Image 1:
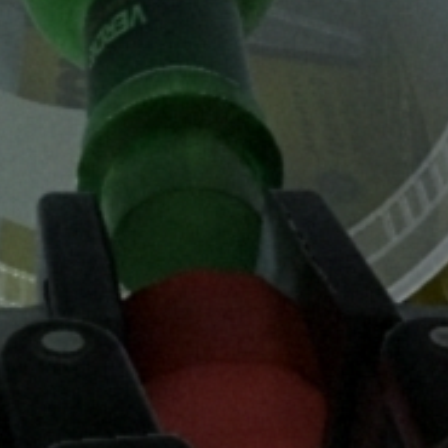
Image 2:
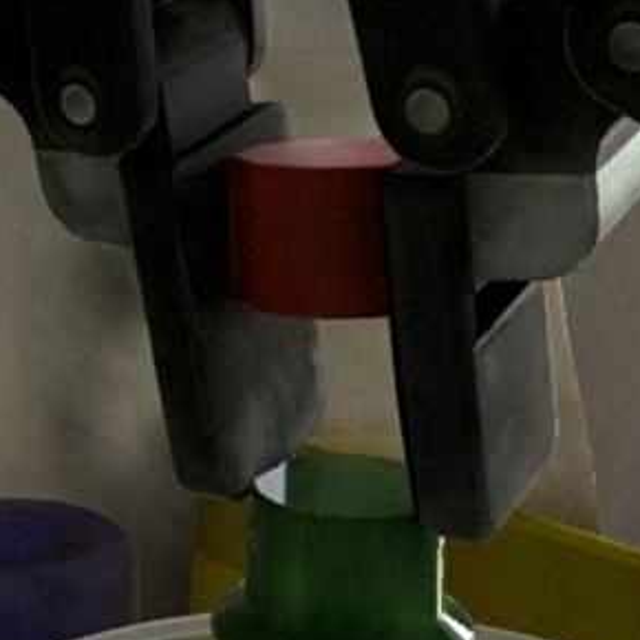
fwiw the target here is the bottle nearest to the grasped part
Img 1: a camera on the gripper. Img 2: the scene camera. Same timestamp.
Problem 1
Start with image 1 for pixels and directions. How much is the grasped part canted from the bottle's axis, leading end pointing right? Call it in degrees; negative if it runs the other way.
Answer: -5
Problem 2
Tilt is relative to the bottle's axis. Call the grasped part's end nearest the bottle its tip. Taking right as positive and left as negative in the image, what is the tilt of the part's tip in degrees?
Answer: -5°
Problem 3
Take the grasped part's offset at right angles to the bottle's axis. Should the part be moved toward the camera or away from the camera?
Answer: away from the camera
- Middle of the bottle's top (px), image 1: [188, 252]
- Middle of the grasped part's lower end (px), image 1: [199, 347]
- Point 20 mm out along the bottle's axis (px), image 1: [201, 361]
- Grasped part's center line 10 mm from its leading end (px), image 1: [214, 409]
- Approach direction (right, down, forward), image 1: [0.05, -0.60, 0.80]
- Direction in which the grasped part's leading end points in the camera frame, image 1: [-0.03, -0.59, 0.81]
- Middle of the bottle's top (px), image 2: [349, 483]
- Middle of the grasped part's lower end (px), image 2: [351, 293]
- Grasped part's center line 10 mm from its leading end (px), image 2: [348, 194]
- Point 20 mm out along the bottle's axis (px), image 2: [359, 297]
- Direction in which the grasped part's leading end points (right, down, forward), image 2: [0.03, 0.98, 0.19]
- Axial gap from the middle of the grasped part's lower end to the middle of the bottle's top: 21.0 mm
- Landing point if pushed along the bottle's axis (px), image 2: [340, 492]
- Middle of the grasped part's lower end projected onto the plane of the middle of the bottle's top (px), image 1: [186, 233]
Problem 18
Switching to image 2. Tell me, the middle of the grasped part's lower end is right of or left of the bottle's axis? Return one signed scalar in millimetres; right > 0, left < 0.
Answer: -0.8
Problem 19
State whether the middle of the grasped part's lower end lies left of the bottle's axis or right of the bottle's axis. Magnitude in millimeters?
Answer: 0.8 mm left
